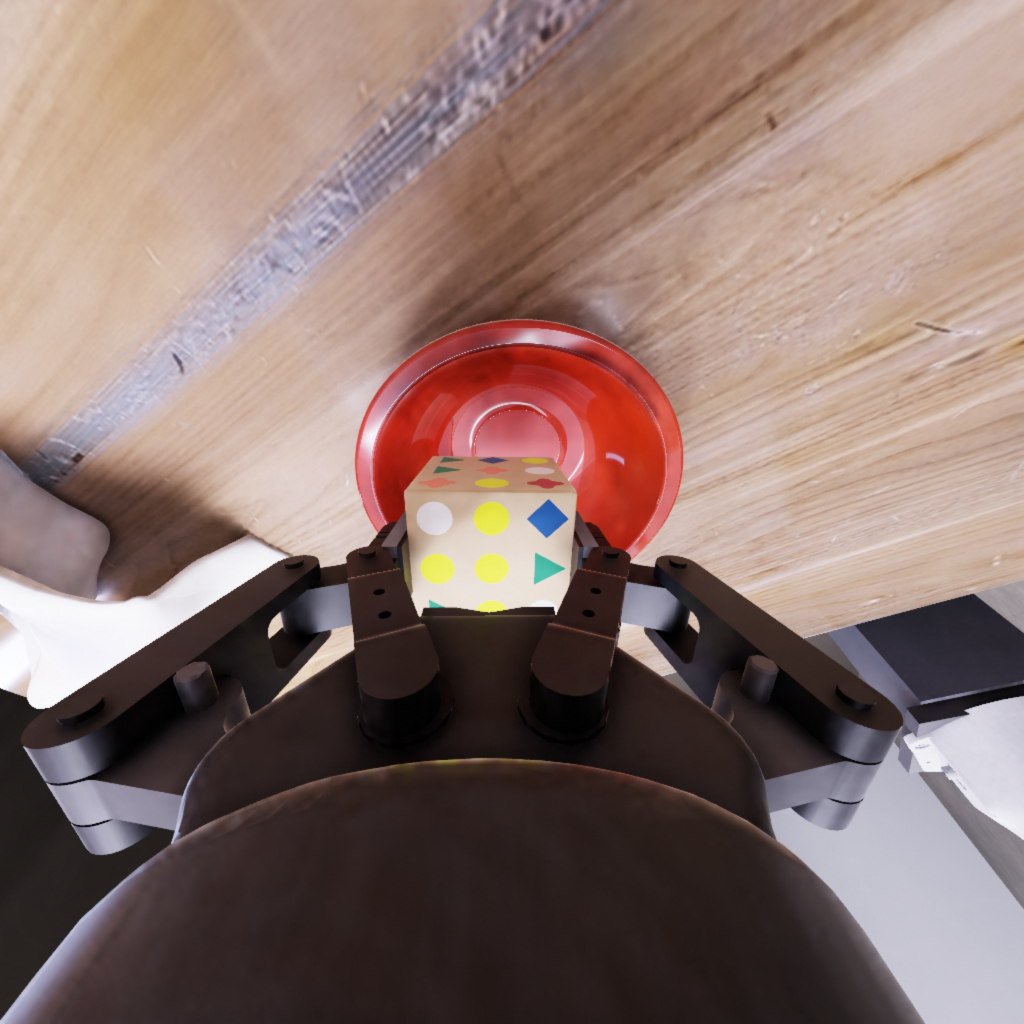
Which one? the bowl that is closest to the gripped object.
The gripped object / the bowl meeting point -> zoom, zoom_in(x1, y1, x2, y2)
zoom_in(320, 200, 870, 750)
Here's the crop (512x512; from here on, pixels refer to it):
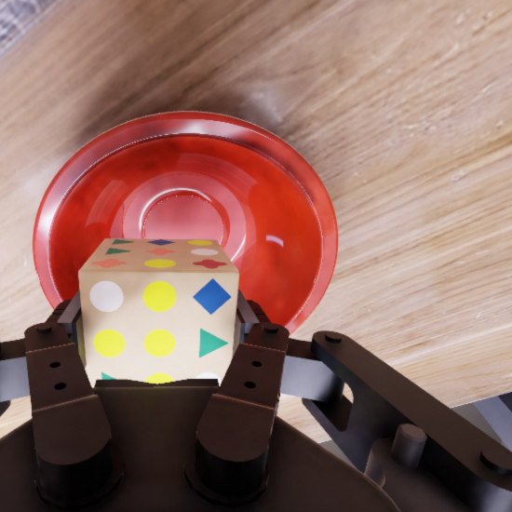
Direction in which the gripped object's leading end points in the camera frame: [-0.04, -0.34, 0.94]
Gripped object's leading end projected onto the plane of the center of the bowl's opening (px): [161, 278]
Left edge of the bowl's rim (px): [52, 276]
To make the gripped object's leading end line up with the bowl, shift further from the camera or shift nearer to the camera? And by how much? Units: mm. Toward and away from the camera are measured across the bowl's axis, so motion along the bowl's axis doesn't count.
Nearer, 1 mm
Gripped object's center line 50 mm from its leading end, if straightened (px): [157, 365]
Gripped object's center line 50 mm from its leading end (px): [159, 335]
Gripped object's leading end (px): [161, 291]
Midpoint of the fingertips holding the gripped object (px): [160, 311]
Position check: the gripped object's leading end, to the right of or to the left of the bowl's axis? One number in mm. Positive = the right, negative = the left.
-13
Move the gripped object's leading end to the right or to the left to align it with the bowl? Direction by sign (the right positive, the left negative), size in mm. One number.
+13
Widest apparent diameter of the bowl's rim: 272 px
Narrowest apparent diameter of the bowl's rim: 228 px
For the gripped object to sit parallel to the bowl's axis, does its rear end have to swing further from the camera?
Yes
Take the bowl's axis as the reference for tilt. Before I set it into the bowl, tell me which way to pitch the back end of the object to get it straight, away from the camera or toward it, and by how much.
Away from the camera by 17.8°
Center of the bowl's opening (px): [185, 277]
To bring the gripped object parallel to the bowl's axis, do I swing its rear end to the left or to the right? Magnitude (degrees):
Left, 1.6 degrees
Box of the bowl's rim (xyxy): [49, 136, 321, 364]
